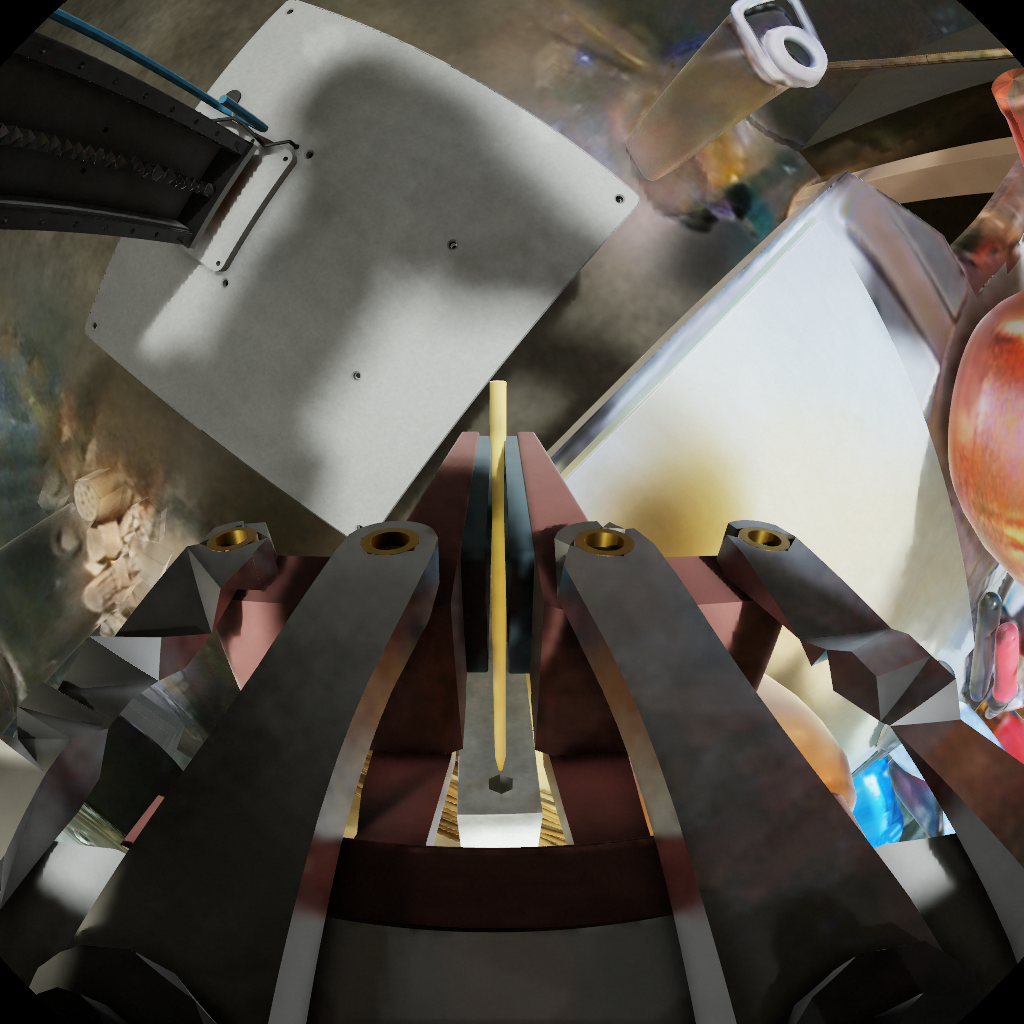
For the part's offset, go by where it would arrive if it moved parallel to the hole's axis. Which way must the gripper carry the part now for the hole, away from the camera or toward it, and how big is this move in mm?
Toward the camera, 5.0 mm.
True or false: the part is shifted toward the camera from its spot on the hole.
False
